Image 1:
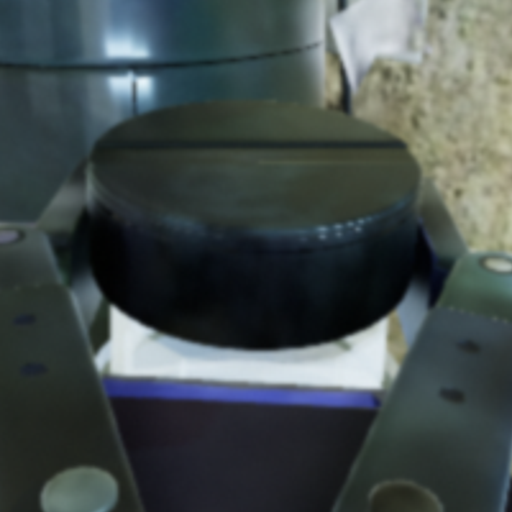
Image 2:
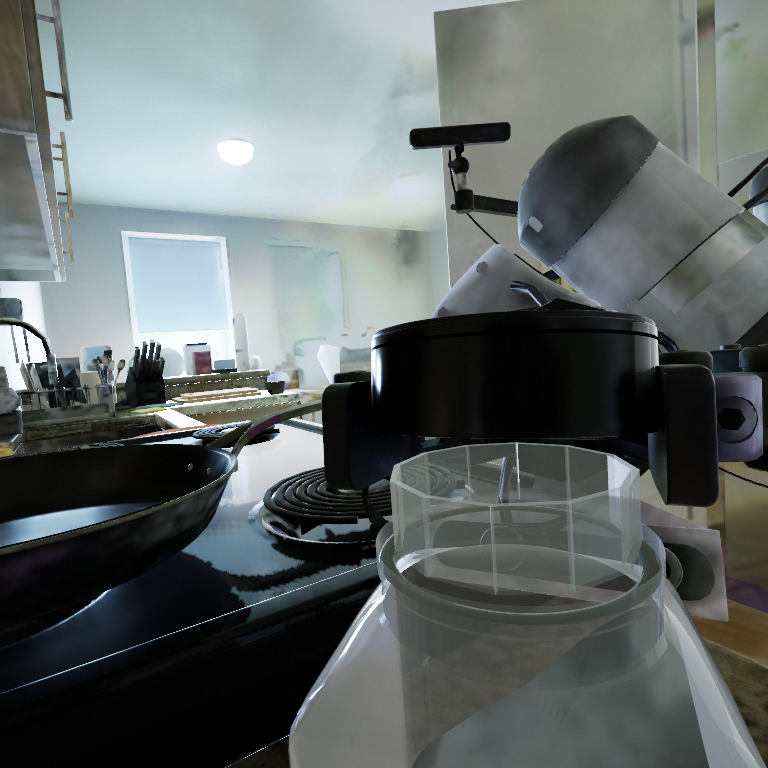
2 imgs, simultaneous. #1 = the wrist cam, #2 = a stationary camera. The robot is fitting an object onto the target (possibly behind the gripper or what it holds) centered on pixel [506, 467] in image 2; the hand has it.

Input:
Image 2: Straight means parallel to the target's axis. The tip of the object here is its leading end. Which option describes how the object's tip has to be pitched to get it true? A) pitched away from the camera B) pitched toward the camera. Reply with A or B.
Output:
A
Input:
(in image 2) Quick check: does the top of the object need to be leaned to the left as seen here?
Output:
Yes.
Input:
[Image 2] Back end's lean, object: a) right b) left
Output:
a
